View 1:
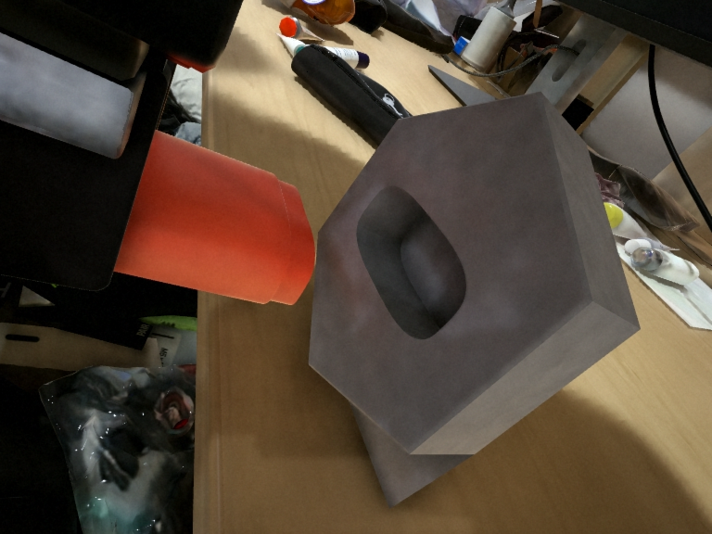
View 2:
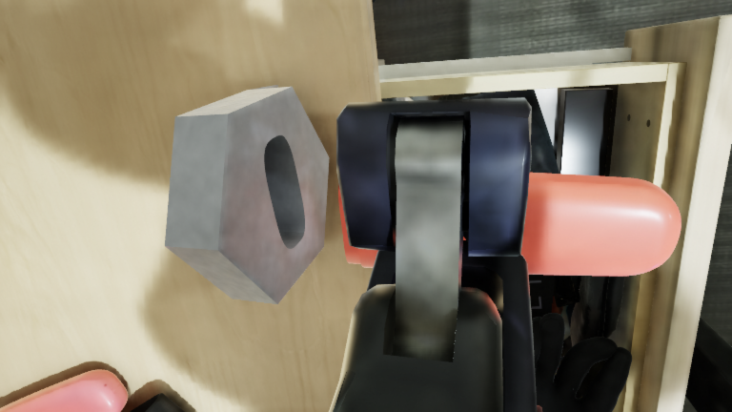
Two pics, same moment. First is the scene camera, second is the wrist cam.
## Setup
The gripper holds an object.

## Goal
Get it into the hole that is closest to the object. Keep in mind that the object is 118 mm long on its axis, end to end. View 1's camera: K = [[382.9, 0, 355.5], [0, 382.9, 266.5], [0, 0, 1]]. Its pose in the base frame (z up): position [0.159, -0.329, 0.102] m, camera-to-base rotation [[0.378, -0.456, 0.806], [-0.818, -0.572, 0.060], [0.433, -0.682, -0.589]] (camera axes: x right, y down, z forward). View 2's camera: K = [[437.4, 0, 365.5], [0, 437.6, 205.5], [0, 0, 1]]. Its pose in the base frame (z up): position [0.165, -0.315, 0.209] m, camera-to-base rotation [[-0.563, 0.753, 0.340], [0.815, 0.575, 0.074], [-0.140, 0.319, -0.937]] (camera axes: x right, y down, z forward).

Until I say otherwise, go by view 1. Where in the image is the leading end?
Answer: (290, 238)
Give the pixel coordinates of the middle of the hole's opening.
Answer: (401, 252)
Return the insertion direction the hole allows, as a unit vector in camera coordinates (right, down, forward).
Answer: [0.76, 0.29, 0.58]
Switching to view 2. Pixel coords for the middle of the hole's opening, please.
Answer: (286, 193)
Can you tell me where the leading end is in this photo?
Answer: (347, 218)
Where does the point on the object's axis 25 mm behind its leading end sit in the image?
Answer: (407, 220)
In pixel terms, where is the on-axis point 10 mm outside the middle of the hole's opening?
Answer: (310, 194)
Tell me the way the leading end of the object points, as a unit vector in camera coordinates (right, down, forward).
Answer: [-0.97, -0.03, 0.25]
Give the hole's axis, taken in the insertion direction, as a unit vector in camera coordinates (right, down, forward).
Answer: [-0.94, -0.03, 0.35]
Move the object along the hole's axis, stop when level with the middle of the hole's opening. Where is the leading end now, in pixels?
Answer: (314, 216)
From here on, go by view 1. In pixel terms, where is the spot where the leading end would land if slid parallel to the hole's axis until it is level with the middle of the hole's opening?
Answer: (338, 257)
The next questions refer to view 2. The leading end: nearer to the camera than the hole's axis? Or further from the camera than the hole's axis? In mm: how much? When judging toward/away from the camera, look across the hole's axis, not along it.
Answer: 23.0 mm further
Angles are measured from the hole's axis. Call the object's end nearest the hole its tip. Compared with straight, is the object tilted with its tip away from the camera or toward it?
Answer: It's tilted with its tip toward the camera.
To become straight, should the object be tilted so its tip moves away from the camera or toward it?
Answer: It should be tilted so its tip moves away from the camera.
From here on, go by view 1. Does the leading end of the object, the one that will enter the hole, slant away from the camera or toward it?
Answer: toward
